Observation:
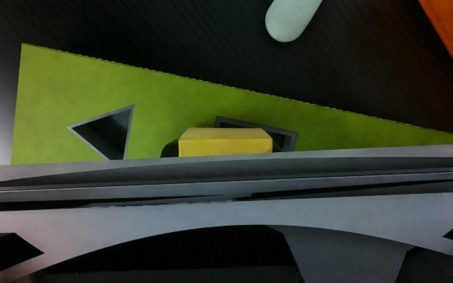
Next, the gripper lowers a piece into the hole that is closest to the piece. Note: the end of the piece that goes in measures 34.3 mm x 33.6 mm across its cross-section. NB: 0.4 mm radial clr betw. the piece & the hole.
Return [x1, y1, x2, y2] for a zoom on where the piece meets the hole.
[130, 23, 390, 283]
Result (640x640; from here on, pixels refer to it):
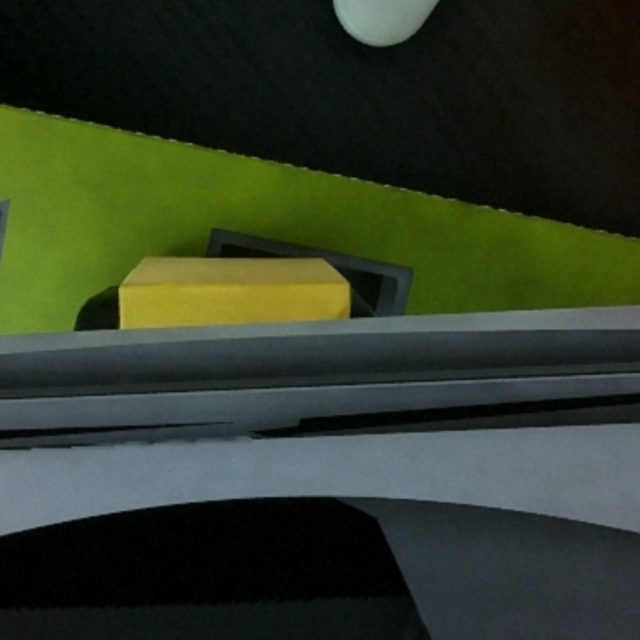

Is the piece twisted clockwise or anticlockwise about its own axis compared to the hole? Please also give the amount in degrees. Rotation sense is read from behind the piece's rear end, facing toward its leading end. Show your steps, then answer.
Across its leading end, its midline runs from [145, 344] to [326, 345]
Matched to the hole, that would run from [146, 327] to [324, 362]
So it's rolled about 11° anticlockwise
Final answer: anticlockwise, 11°

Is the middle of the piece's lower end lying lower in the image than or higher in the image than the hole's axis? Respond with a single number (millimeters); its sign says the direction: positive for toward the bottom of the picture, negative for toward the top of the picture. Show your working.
Leading end at [235, 344], hole at [293, 347]
Gap along the axis ≈ 3.3 mm
Pushed straight in, it lands at [235, 340]
Its miss has a component of 6.5 px toward the top of the picture
Scale that way ≈ 5.05 px/mm
Offset = 6.5 / 5.05 = 1.3 mm
Final answer: -1.3

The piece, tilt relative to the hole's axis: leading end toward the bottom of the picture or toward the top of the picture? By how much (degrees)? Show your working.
Leading end at [235, 344]
10 mm back along its center line: [236, 357]
If it were straight, that would be at [235, 358]
The difference has a component of 0.9 px toward the top of the picture
At about 5.51 px/mm, that's 0.9 / 5.51 = 0.2 mm
Its rear end leans asin(0.2 / 10) = 1° that way, so its leading end points toward the bottom of the picture
Final answer: down, 1°
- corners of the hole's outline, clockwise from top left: [222, 241], [403, 279], [361, 447], [187, 412]
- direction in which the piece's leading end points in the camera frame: [-0.01, -0.16, 0.99]
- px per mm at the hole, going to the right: 5.2
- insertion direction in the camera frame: [0.00, -0.17, 0.98]
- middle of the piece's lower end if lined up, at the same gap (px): [294, 351]
